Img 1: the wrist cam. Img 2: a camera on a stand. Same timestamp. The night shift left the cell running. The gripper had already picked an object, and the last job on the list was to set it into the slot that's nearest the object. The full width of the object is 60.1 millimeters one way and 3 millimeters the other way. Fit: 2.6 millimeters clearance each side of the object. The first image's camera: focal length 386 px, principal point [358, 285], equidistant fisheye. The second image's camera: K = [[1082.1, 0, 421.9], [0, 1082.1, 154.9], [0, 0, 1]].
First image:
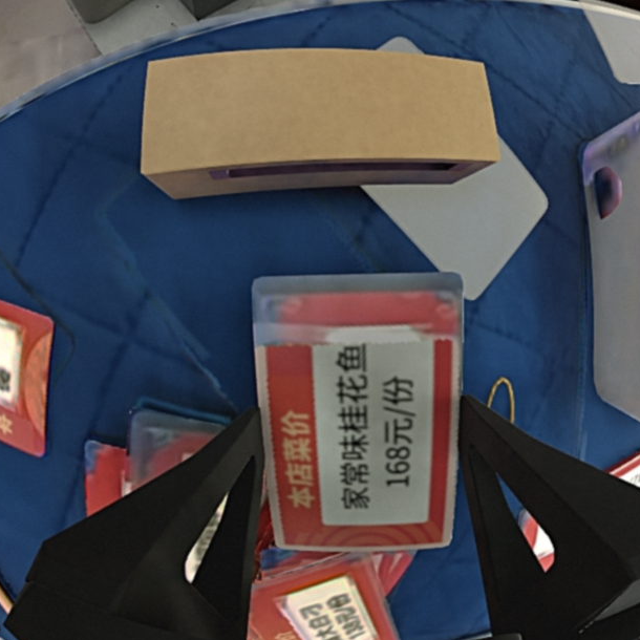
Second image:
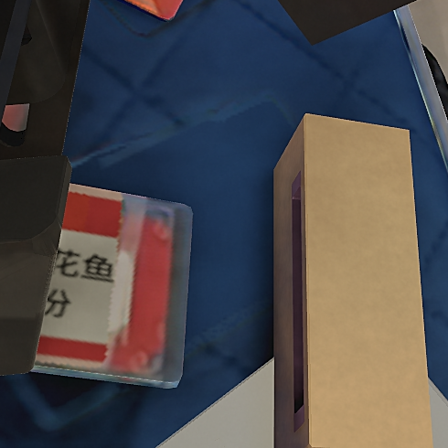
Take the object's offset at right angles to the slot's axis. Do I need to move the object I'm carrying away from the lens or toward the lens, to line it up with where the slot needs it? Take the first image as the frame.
I need to move it toward the lens.
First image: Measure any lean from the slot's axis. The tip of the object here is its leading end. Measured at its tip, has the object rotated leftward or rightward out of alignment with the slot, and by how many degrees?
Rightward, 4°
